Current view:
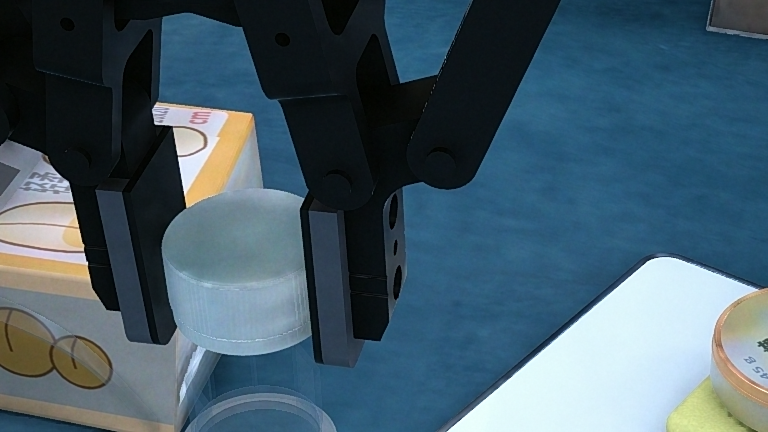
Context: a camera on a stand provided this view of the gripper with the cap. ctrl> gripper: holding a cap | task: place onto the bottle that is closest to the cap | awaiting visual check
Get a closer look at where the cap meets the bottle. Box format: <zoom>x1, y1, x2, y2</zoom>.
<zoom>90, 102, 420, 432</zoom>
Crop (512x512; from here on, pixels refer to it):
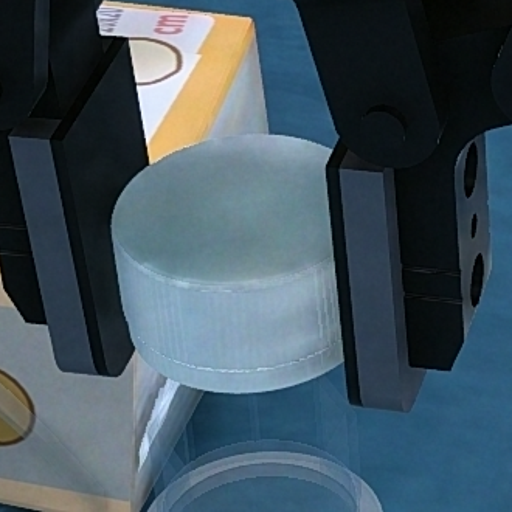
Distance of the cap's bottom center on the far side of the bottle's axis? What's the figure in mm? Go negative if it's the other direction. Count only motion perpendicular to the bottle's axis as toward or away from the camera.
+3
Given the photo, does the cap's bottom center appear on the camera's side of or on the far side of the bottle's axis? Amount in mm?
3 mm to the far side
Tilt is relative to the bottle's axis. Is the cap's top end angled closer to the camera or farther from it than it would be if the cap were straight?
It's angled closer to the camera.
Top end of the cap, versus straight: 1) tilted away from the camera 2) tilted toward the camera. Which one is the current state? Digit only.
2
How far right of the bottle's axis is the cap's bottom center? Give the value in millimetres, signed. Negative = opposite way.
+1
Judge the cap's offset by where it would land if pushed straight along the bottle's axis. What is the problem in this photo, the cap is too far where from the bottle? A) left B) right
B
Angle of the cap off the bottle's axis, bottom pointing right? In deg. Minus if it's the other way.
+1.6
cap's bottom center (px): (254, 313)
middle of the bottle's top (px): (252, 421)
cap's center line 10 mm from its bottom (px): (245, 248)
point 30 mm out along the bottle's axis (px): (233, 220)
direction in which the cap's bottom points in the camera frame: [0.05, 0.81, 0.58]
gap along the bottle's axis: 14 mm
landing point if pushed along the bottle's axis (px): (262, 404)
